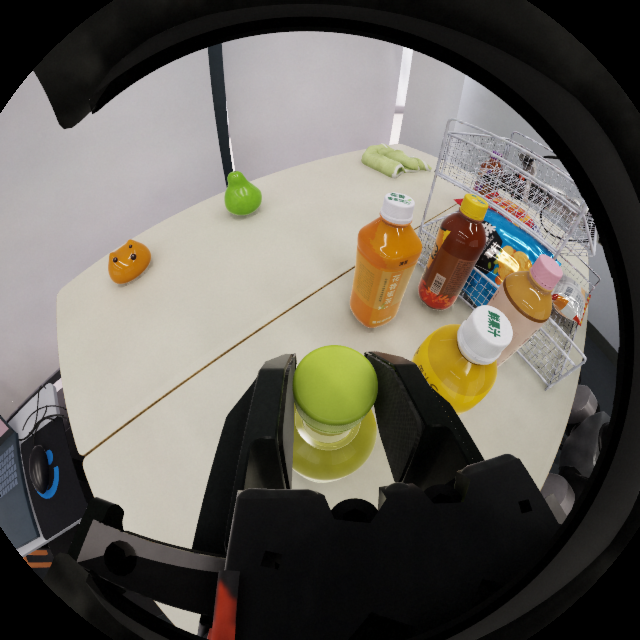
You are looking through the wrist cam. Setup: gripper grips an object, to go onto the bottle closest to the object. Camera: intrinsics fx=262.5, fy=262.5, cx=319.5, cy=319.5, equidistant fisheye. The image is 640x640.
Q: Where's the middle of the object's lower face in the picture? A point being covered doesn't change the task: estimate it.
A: (332, 397)
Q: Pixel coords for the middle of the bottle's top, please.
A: (329, 408)
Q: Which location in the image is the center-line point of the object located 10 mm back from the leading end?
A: (334, 389)
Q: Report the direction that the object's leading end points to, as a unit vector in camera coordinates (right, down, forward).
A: [-0.03, 0.54, 0.84]
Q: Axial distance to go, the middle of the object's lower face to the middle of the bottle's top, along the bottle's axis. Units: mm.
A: 8.5 mm
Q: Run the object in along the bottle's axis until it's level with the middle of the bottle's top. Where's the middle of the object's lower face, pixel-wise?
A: (331, 403)
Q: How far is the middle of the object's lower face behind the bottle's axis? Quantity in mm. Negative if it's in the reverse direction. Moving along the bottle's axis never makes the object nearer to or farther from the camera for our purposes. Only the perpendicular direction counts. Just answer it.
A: 2.0
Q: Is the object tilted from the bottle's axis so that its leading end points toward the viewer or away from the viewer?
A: away
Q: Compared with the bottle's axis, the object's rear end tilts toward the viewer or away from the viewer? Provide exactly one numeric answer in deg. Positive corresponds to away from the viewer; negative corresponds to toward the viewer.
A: -3
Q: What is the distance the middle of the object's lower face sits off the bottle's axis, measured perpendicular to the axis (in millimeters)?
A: 2.0
